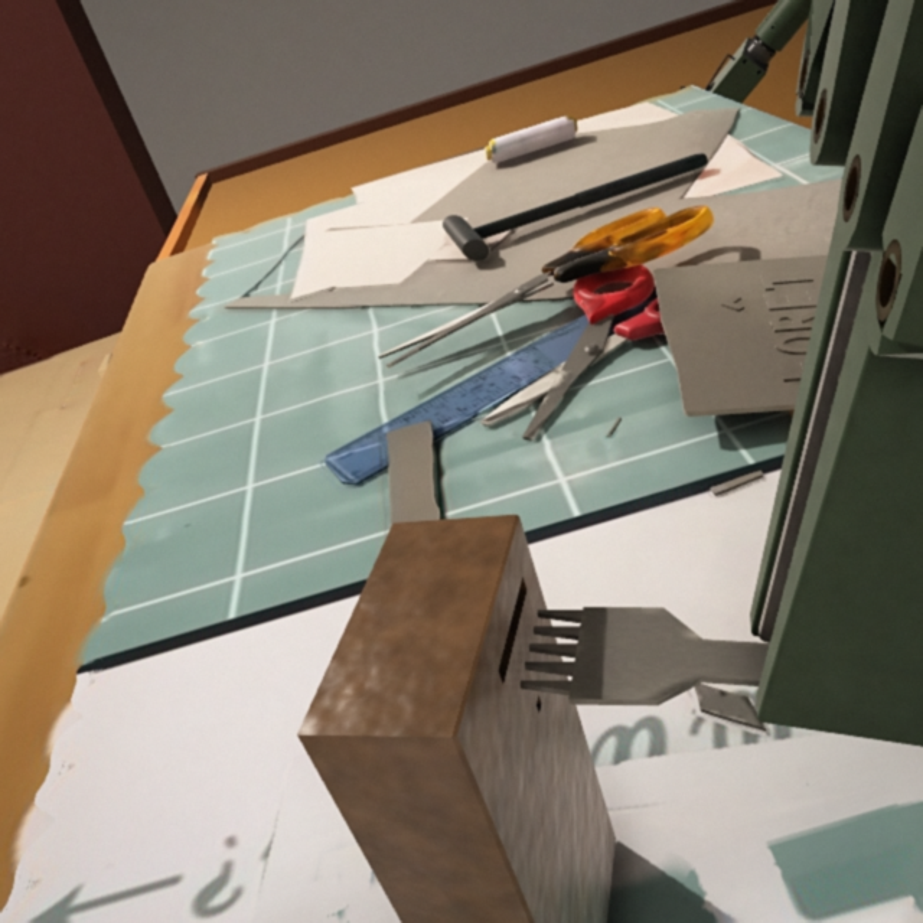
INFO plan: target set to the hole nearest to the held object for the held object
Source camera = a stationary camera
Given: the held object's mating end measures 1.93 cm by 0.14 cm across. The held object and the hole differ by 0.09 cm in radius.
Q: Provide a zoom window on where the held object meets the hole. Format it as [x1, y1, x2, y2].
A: [450, 470, 850, 870]
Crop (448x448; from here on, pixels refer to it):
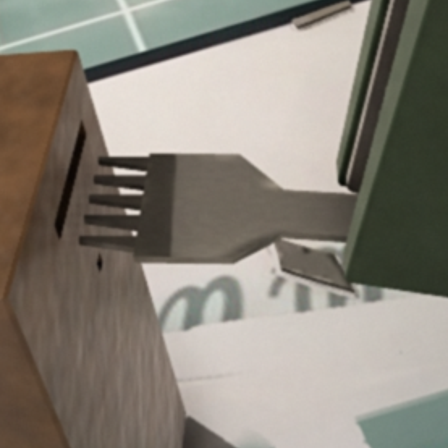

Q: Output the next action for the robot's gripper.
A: Tilt the held object's rear end 5° toward the top of the picture and 7° toward the viewer, pivoting on its leading end. Turn it 3° clockwise, as seen from its rear end. Shift the held object 3.2 mm toward the top of the picture and 2.5 mm toward the viewer. Then guide it straight in.
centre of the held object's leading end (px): [87, 199]
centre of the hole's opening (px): [71, 176]
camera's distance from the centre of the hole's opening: 14.9 cm
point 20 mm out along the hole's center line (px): [210, 173]
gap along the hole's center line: 1.5 mm
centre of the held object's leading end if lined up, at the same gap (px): [81, 176]
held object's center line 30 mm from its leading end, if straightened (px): [300, 195]
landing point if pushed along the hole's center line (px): [77, 199]
